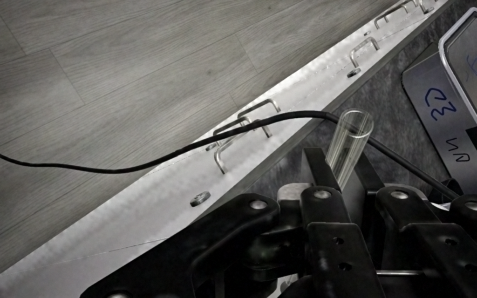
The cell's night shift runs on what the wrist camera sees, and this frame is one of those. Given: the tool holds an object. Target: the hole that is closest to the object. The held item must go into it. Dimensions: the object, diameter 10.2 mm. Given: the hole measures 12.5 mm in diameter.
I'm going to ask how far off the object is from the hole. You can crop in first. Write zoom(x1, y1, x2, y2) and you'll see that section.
zoom(250, 198, 350, 298)
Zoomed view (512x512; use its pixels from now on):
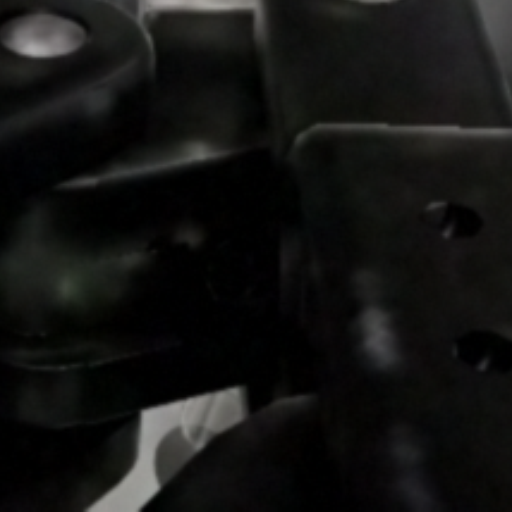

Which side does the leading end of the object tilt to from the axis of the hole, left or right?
right

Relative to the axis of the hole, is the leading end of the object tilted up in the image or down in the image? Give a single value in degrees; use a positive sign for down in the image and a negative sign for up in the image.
-6

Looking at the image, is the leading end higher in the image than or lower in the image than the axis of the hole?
higher

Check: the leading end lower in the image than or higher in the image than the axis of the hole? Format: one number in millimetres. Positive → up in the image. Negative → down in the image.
6.2

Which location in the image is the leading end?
[217, 420]

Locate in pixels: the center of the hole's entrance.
[197, 470]

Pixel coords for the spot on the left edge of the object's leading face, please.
[180, 419]

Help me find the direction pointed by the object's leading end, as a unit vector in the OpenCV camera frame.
[0.02, 0.48, 0.88]

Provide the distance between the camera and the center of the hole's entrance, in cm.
32.9 cm

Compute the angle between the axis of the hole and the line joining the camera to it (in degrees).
29°

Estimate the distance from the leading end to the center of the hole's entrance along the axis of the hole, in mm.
2.6 mm

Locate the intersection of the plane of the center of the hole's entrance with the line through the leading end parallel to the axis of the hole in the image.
[210, 426]
